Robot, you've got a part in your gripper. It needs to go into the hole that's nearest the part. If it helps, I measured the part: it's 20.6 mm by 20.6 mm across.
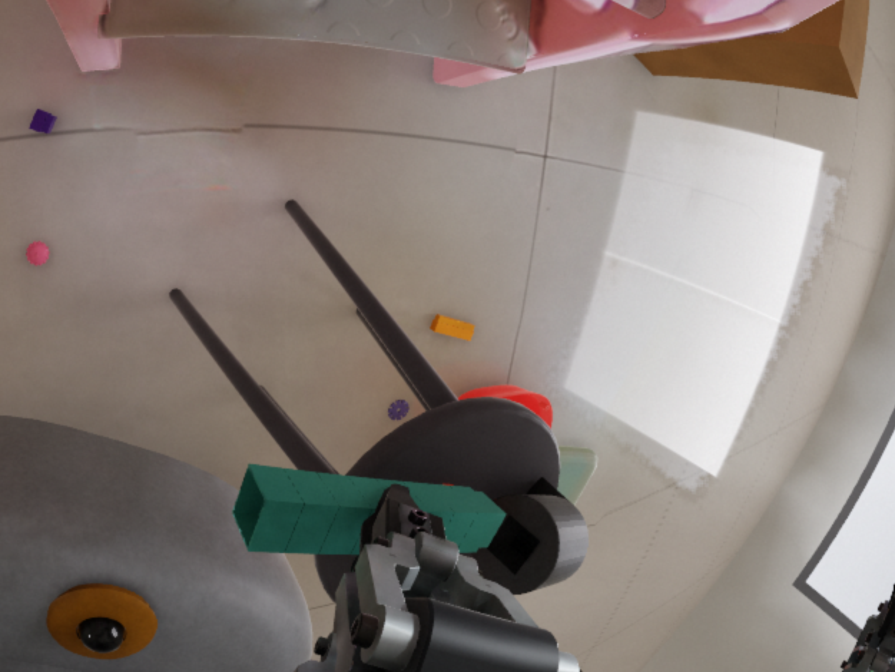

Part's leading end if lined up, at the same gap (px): (484, 548)
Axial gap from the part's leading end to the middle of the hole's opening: 26.0 mm
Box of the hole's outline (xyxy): [486, 514, 540, 575]
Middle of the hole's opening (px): (512, 544)
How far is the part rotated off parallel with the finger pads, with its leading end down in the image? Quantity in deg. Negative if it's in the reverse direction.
0
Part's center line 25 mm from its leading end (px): (444, 518)
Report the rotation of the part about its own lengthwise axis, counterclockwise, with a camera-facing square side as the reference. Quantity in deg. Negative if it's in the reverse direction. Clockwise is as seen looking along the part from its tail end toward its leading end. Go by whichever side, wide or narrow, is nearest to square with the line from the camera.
-35
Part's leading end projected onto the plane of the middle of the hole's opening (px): (512, 518)
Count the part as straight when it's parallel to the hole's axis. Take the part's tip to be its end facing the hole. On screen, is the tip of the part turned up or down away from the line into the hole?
down
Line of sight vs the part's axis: 42 degrees
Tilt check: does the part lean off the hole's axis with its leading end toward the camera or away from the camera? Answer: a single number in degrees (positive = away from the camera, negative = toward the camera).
-11
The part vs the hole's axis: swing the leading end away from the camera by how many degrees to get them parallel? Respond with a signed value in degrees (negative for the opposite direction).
+11
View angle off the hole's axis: 28 degrees
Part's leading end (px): (484, 519)
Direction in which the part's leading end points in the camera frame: [0.82, 0.21, 0.53]
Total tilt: 11 degrees
